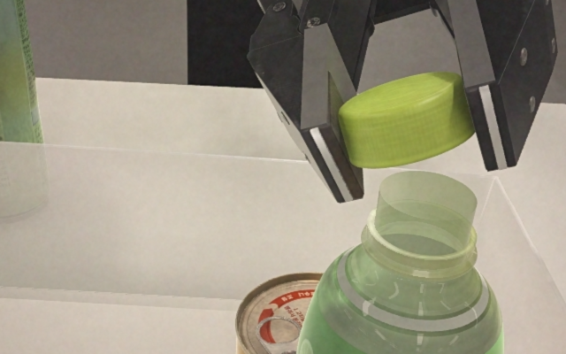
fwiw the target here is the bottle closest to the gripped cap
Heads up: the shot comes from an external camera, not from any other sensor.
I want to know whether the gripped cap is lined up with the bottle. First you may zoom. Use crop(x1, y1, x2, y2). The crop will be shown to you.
crop(200, 14, 540, 354)
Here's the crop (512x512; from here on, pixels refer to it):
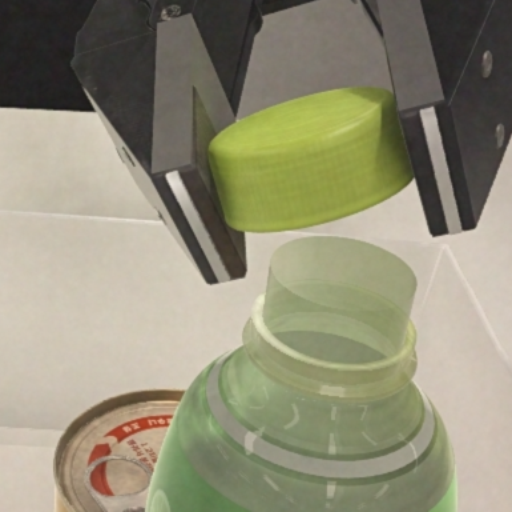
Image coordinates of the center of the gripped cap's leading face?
(318, 192)
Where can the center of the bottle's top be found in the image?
(342, 271)
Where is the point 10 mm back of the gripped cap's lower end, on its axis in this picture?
(301, 131)
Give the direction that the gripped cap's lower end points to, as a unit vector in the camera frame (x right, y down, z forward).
[0.31, 0.91, 0.29]
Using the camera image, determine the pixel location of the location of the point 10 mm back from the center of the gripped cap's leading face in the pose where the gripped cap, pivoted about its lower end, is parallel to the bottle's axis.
(328, 132)
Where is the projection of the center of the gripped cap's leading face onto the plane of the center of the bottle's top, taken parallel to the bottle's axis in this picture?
(299, 309)
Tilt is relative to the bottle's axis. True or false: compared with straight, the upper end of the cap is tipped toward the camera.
False
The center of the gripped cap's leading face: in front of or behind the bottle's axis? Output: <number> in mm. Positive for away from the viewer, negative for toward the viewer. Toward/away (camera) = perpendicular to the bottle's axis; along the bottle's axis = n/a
-15.2
